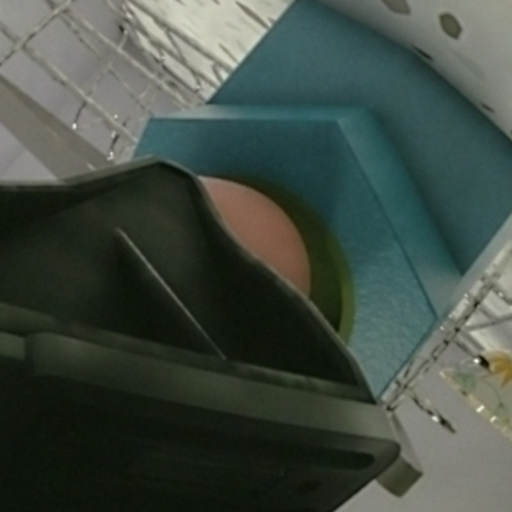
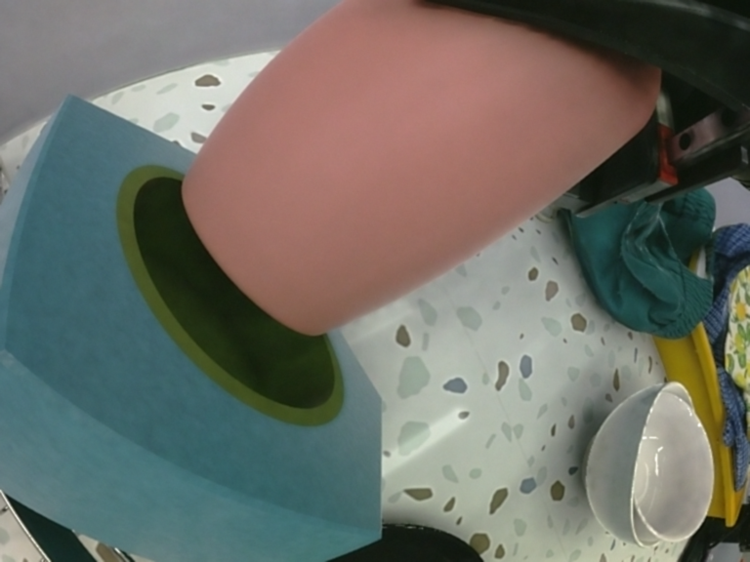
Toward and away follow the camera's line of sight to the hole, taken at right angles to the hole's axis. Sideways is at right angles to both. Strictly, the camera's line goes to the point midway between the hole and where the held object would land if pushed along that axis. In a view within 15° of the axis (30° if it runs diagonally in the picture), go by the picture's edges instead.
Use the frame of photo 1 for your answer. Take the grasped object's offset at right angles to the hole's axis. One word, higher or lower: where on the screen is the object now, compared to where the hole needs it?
higher

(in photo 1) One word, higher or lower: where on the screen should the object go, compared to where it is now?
lower

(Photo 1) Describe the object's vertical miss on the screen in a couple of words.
Too far up

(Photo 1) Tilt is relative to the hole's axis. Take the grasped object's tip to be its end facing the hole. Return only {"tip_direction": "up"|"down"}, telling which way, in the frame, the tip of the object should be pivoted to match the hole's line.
{"tip_direction": "up"}
